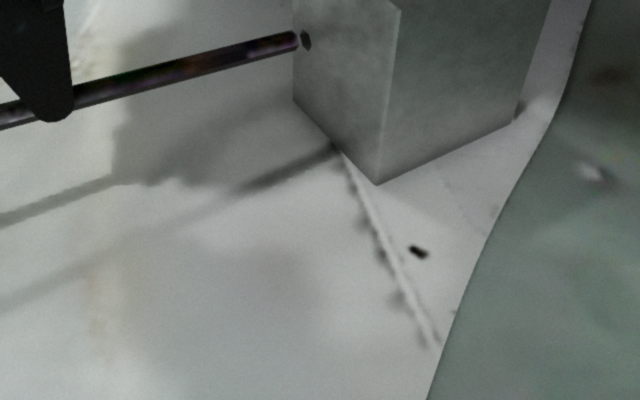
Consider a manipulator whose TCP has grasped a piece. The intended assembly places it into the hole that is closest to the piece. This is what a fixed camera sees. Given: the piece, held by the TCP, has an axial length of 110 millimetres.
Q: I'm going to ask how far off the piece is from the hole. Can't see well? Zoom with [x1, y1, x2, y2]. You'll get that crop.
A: [160, 0, 330, 170]
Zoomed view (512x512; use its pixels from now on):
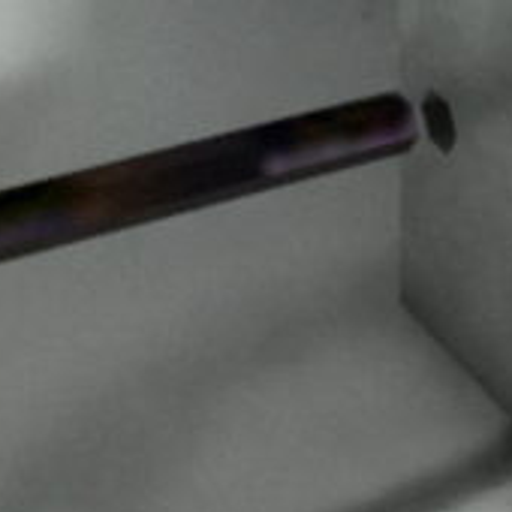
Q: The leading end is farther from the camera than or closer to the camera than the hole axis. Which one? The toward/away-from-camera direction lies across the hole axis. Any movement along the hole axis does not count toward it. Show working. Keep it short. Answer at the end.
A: Leading end at (402, 120), hole at (438, 121)
Gap along the axis ≈ 4.1 mm
Pushed straight in, it lands at (441, 108)
Its miss has a component of 6.4 px closer to the camera
Scale that way ≈ 4.96 px/mm
Offset = 6.4 / 4.96 = 1.3 mm
So: Closer
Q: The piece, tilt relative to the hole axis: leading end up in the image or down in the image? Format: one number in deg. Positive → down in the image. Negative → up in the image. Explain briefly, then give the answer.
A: Leading end at (402, 120)
30 mm back along its center line: (95, 201)
If it were straight, that would be at (97, 222)
The difference has a component of 20.7 px up in the image
At about 12.39 px/mm, that's 20.7 / 12.39 = 1.7 mm
Its rear end leans asin(1.7 / 30) = 3° that way, so its leading end points down in the image
So: 3
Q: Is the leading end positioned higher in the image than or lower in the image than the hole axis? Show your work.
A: Leading end at (402, 120), hole at (438, 121)
Gap along the axis ≈ 4.1 mm
Pushed straight in, it lands at (441, 108)
Its miss has a component of 11.8 px up in the image
Scale that way ≈ 11.31 px/mm
Offset = 11.8 / 11.31 = 1.0 mm
So: Higher
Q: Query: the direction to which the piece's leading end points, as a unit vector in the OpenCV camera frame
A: [0.83, -0.34, 0.44]
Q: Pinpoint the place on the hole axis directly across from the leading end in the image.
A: (400, 134)
